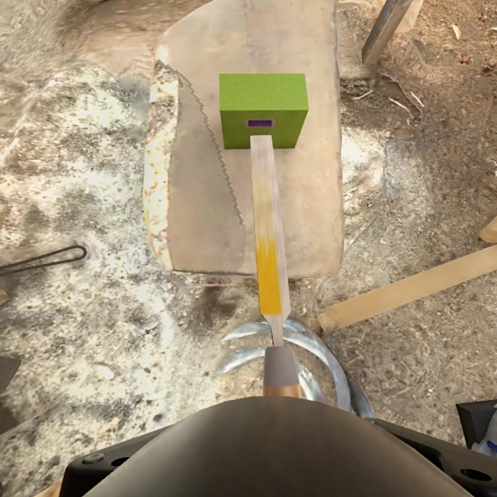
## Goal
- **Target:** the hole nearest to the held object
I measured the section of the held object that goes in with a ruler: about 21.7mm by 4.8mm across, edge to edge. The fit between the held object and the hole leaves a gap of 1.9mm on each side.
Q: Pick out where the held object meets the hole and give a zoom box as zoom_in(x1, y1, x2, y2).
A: zoom_in(200, 60, 370, 230)
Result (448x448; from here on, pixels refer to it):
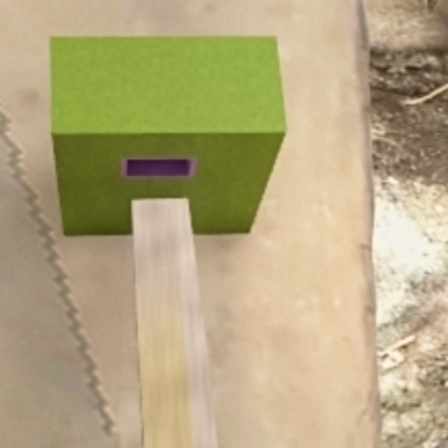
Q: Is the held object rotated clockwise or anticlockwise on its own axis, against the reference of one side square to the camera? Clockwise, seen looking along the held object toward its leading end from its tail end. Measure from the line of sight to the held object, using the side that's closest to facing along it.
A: clockwise
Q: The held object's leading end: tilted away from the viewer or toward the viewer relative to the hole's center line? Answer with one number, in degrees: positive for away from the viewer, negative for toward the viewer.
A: 10
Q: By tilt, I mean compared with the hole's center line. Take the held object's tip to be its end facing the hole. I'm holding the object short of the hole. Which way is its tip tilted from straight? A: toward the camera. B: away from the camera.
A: B
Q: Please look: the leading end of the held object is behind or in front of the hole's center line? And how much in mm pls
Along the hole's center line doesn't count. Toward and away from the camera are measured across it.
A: 8.2 mm in front
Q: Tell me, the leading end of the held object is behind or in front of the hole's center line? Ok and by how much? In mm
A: 8.2 mm in front
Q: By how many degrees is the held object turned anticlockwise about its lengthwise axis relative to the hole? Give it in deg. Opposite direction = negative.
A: 2
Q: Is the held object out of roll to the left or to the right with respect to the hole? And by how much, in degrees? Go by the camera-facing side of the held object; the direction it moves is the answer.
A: 2 degrees left
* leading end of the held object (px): [159, 203]
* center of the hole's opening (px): [158, 167]
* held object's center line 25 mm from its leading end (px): [163, 254]
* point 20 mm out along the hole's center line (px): [161, 211]
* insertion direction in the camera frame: [-0.04, -0.98, 0.21]
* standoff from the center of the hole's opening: 23.1 mm
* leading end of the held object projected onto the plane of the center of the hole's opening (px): [156, 151]
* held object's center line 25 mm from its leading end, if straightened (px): [162, 262]
